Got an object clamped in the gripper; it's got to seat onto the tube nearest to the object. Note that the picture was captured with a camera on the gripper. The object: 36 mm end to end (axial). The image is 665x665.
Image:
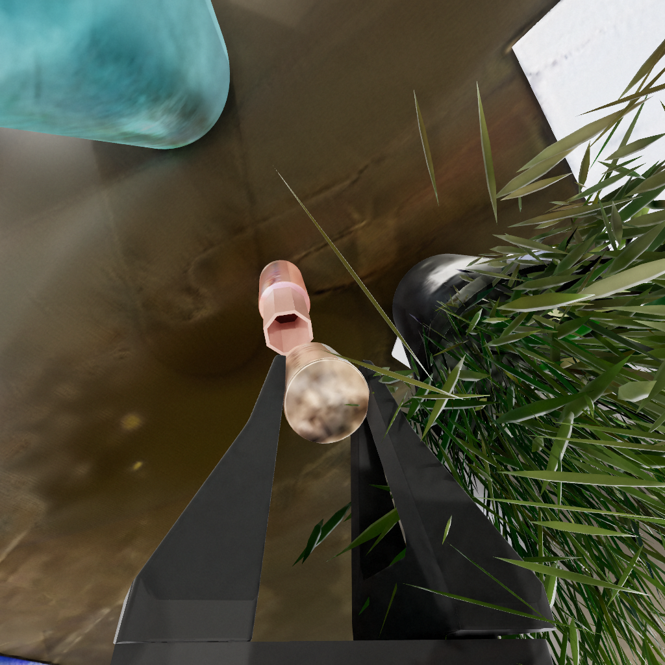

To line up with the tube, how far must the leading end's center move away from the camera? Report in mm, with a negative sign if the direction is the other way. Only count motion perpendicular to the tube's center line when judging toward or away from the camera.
-12
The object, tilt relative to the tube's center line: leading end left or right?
Left
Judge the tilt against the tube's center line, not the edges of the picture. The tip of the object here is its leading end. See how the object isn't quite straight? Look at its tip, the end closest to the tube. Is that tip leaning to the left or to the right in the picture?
Left
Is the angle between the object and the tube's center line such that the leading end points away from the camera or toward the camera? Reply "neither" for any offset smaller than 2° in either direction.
Away
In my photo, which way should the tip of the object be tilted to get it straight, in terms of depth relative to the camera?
Toward the camera
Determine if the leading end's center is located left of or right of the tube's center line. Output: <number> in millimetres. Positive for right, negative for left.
6
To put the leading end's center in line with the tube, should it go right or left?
Left
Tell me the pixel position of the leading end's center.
[311, 375]
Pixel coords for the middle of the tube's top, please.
[288, 333]
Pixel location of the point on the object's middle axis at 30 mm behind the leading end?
[324, 396]
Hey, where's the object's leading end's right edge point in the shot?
[344, 368]
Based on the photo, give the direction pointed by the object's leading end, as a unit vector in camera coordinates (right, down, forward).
[-0.19, -0.11, 0.98]
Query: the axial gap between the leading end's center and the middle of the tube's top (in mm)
16 mm
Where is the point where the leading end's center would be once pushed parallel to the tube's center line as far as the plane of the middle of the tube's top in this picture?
[307, 355]
